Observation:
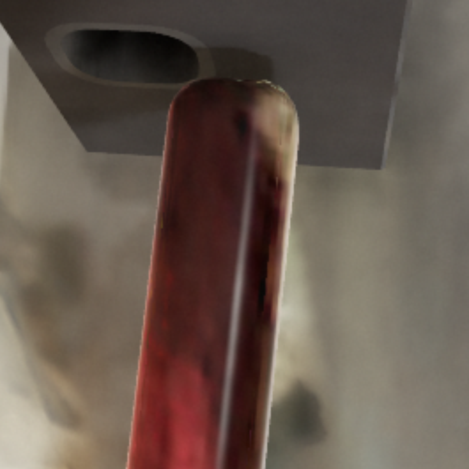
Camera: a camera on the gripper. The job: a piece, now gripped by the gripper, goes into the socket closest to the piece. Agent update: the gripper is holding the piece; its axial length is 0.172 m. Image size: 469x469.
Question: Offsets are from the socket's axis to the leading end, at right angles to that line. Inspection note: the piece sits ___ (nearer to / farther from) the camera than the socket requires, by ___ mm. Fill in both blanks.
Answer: Nearer to, 2 mm
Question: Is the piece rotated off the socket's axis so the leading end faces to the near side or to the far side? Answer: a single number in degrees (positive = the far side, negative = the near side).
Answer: -1
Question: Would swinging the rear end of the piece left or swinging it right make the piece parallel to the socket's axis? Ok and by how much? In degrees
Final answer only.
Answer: 0°
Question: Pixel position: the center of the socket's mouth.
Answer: (131, 58)
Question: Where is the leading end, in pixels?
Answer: (237, 86)
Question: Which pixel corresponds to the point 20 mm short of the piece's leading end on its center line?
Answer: (220, 251)
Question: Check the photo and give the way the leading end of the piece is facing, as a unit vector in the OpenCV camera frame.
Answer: [0.10, -0.99, 0.09]
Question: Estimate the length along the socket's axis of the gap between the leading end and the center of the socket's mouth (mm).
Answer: 3 mm
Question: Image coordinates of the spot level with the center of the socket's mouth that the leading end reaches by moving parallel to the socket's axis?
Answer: (240, 64)
